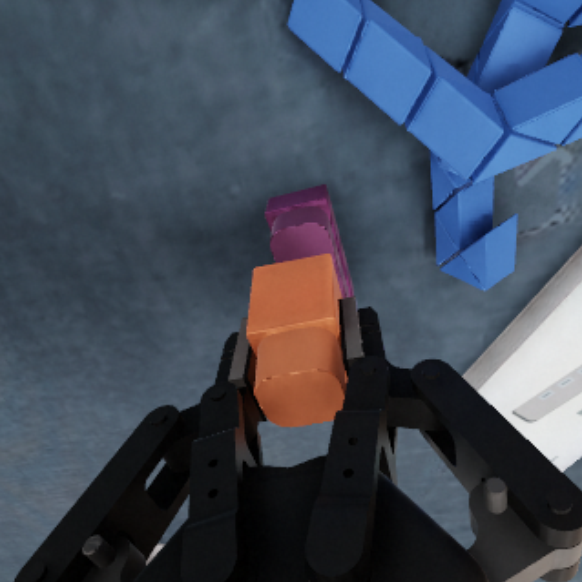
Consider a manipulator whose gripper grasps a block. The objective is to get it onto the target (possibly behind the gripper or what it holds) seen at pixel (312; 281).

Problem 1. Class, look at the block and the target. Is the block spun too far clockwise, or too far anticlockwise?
clockwise

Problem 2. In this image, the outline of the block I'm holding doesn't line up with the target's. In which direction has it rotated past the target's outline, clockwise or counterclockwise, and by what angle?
Clockwise, 2°.

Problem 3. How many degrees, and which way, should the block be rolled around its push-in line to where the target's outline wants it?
2° counterclockwise.

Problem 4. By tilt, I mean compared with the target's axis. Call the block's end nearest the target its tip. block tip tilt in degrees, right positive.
-2

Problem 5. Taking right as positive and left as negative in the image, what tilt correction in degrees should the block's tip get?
2°

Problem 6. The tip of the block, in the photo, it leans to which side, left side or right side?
left

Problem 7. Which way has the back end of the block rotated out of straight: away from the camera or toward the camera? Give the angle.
Away from the camera, 7°

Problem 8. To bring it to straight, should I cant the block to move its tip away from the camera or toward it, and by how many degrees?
Tip away from the camera, 7°
